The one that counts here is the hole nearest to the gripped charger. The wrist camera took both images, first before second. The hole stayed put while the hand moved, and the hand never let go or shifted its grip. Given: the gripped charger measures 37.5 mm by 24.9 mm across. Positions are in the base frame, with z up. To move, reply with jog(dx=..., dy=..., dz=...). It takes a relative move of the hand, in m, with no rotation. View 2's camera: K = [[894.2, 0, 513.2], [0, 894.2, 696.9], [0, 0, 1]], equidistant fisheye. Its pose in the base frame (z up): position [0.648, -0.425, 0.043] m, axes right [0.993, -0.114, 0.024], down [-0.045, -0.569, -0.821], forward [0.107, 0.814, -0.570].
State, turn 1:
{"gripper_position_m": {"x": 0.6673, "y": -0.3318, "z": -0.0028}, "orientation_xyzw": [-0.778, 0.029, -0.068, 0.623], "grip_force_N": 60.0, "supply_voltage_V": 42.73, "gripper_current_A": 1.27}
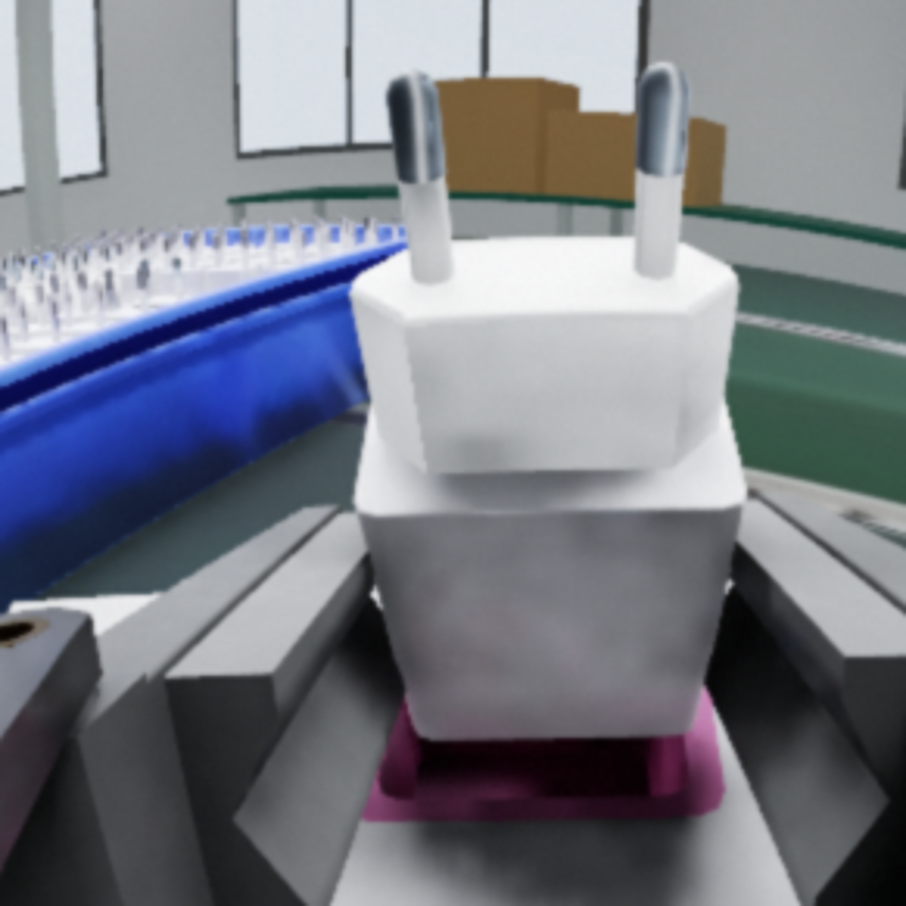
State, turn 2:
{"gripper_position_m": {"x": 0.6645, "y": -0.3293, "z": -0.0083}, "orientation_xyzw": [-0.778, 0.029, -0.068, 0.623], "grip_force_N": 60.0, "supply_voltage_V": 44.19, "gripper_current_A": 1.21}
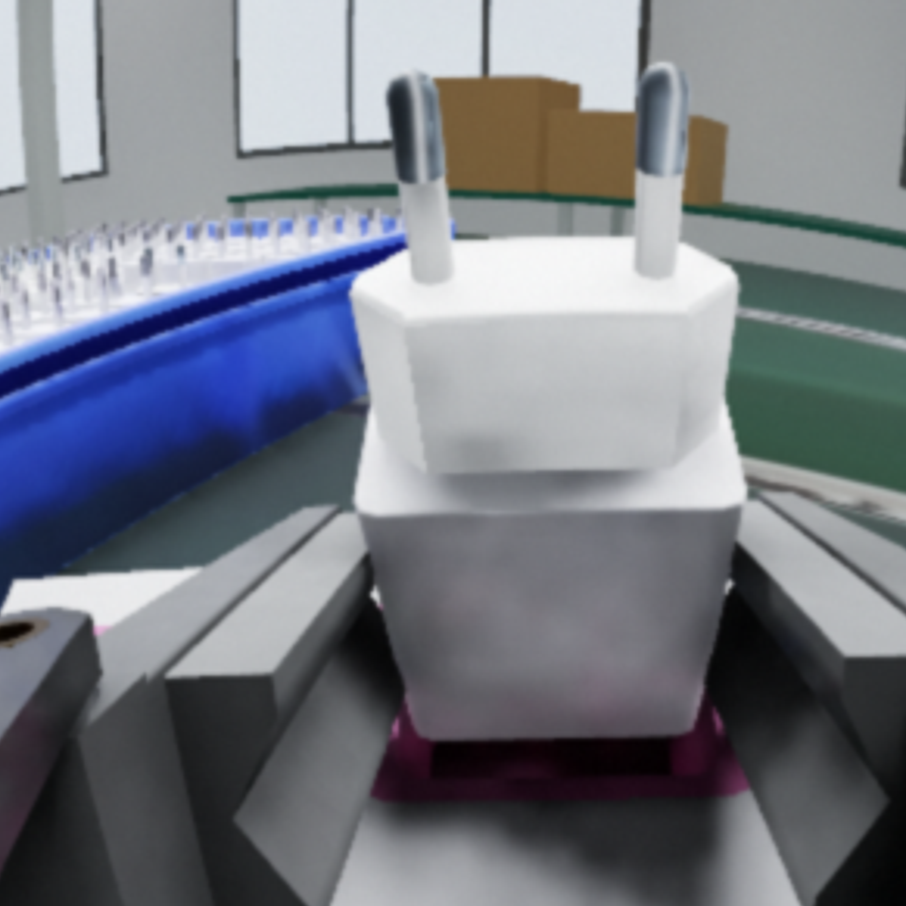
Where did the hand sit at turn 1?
{"x": 0.6673, "y": -0.3318, "z": -0.0028}

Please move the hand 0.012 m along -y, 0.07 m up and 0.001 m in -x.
jog(dx=-0.0010, dy=-0.0120, dz=0.0700)

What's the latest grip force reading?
60.0 N
